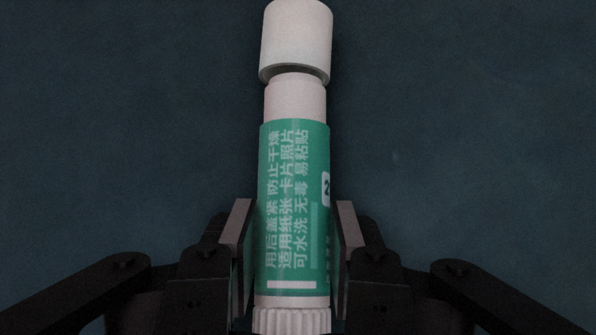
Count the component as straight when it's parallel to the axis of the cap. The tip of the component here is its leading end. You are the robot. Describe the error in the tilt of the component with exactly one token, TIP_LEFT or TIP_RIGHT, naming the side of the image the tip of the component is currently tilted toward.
TIP_LEFT

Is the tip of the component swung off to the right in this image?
No.

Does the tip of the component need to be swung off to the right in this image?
Yes.

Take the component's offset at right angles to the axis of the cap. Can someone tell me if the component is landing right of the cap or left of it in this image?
It's landing right of it.
